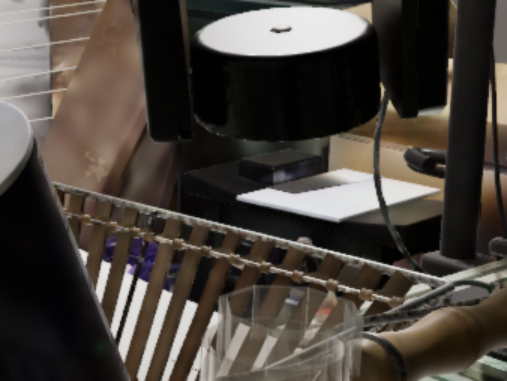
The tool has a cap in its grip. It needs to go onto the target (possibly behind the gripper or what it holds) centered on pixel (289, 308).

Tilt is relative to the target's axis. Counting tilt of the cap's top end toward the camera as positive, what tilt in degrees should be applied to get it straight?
-10°
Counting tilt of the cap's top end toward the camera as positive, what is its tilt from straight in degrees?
10°
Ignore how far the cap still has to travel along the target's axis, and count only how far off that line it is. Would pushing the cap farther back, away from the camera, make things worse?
No
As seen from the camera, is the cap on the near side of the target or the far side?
near
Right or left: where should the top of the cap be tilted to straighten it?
right
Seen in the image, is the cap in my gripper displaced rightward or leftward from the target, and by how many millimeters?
Leftward, 2.3 mm
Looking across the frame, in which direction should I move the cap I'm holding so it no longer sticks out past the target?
To the right.
